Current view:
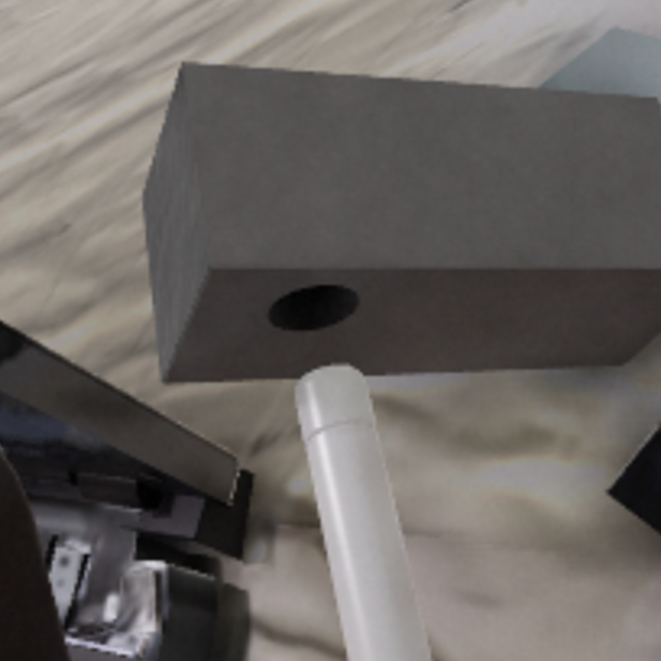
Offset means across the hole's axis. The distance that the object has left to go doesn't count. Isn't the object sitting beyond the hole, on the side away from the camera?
No

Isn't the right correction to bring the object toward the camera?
No
